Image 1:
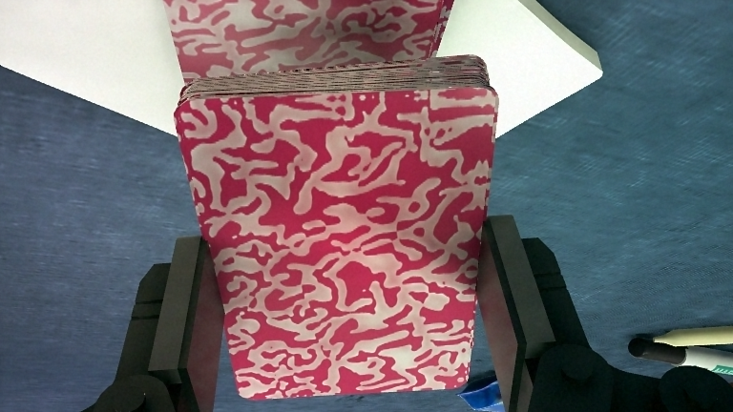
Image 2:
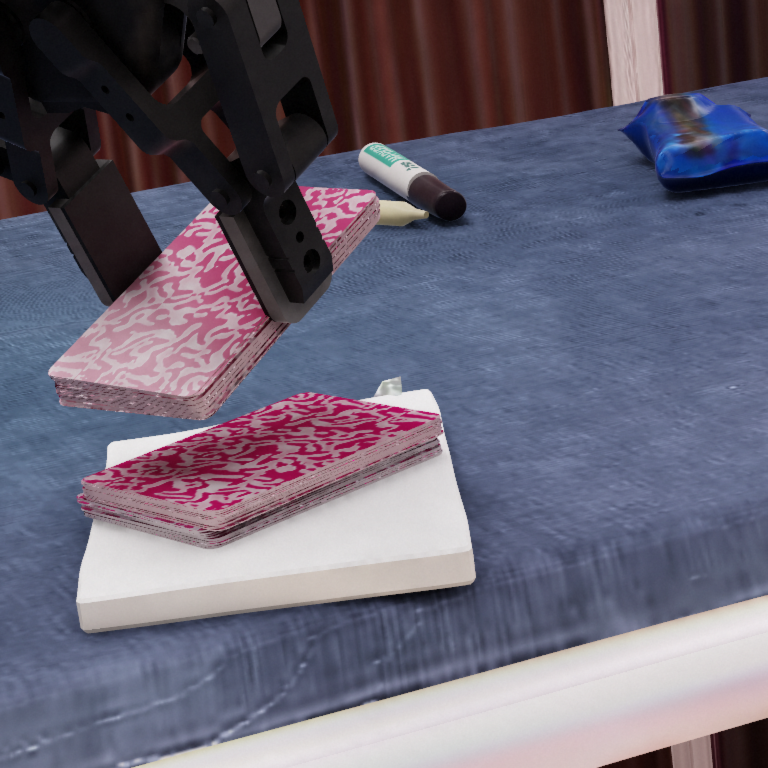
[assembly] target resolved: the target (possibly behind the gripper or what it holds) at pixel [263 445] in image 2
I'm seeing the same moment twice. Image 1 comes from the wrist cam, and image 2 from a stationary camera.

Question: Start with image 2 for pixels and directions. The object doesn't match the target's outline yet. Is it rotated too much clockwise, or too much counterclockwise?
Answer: It's rotated too much counterclockwise.
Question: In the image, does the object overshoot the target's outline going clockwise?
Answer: No.
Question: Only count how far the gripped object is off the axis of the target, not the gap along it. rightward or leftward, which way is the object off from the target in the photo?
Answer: leftward
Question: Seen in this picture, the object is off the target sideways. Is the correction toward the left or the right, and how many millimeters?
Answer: Toward the right, 6.2 mm
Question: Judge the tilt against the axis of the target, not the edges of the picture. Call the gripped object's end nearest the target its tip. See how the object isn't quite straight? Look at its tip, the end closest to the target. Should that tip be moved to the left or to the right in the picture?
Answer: Left
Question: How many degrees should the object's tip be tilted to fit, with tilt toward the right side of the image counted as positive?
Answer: -16.9°
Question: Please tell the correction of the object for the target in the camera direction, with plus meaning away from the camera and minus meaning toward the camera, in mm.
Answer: -6.0 mm
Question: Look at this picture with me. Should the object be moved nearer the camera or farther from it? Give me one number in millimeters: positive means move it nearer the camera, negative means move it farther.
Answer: +6.0 mm
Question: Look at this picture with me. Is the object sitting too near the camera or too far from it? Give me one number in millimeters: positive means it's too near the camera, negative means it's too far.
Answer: -6.0 mm
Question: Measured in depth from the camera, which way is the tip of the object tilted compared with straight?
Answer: Away from the camera
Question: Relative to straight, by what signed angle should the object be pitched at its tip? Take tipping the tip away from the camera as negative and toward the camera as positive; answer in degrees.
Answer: +18.0°
